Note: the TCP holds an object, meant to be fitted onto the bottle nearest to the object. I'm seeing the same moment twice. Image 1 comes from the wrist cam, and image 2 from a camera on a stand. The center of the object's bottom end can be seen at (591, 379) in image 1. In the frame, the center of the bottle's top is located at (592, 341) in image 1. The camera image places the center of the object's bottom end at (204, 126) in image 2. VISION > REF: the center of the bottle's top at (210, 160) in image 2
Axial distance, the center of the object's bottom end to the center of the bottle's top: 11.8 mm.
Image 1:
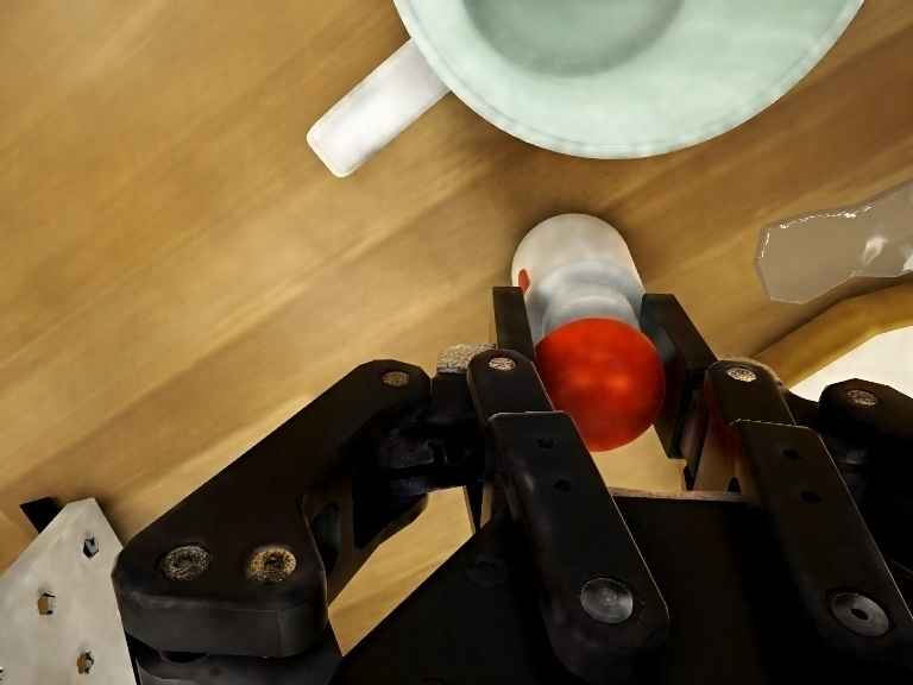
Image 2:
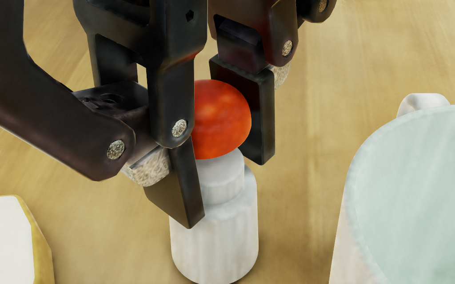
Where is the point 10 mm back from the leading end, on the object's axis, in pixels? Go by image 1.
(599, 403)

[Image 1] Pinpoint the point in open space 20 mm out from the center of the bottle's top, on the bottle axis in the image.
(605, 382)

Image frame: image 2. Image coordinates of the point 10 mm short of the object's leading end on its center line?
(200, 102)

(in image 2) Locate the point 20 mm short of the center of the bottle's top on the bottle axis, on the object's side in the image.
(208, 113)

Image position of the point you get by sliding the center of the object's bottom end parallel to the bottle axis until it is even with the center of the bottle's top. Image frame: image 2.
(205, 152)

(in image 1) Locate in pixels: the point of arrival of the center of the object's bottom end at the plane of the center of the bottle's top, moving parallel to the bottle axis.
(584, 355)

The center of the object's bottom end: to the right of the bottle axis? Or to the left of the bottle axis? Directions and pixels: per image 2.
left

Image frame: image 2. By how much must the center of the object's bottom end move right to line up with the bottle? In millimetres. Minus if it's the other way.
1

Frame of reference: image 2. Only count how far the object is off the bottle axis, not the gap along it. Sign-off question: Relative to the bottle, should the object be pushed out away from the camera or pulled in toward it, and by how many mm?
In toward the camera, 4 mm

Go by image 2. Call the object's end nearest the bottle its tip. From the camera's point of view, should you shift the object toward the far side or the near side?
The near side

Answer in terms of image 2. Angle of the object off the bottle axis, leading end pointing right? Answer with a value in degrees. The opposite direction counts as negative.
3.4

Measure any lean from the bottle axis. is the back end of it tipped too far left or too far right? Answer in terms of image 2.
left
